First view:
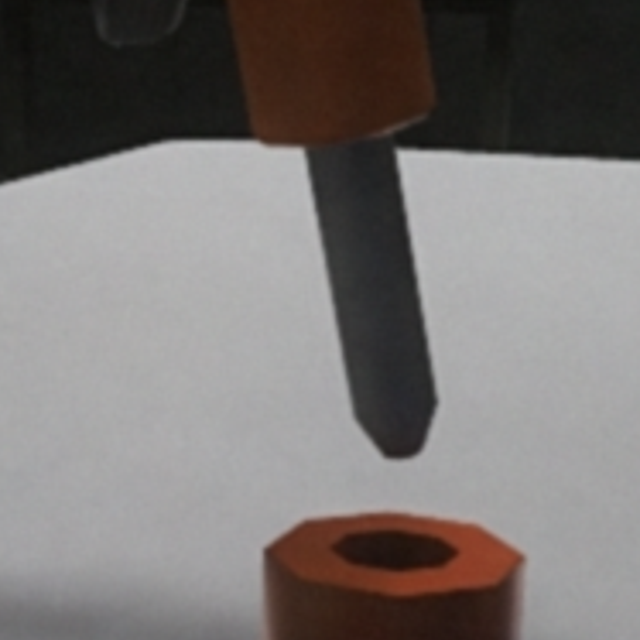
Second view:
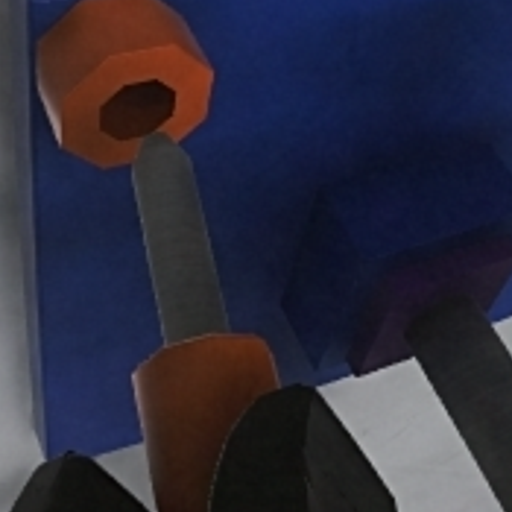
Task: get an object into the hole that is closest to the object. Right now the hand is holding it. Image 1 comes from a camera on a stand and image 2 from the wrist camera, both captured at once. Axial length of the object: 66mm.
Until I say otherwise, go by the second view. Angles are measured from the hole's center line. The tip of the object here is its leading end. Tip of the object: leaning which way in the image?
Right

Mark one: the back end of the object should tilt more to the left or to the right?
right

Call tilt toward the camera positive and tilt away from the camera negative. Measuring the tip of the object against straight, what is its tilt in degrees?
+5°

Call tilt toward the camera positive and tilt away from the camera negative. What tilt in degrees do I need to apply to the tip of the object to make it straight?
-5°

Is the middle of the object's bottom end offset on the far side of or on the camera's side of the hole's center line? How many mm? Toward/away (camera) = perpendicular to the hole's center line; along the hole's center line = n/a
2.9 mm to the camera's side

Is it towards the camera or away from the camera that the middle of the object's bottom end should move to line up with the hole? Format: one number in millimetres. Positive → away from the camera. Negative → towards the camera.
2.9

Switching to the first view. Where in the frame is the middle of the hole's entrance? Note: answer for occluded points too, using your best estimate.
(394, 550)

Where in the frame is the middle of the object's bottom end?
(403, 453)

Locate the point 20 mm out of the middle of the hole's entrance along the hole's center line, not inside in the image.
(405, 311)

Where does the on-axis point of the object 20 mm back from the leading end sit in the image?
(362, 220)

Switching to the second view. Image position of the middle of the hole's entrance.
(137, 110)

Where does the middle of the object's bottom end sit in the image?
(155, 138)

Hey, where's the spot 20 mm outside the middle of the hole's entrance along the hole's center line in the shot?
(196, 232)

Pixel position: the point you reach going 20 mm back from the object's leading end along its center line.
(187, 291)

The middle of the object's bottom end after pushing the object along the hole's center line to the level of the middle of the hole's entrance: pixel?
(134, 95)

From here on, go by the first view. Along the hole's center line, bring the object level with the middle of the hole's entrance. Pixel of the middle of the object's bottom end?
(399, 539)
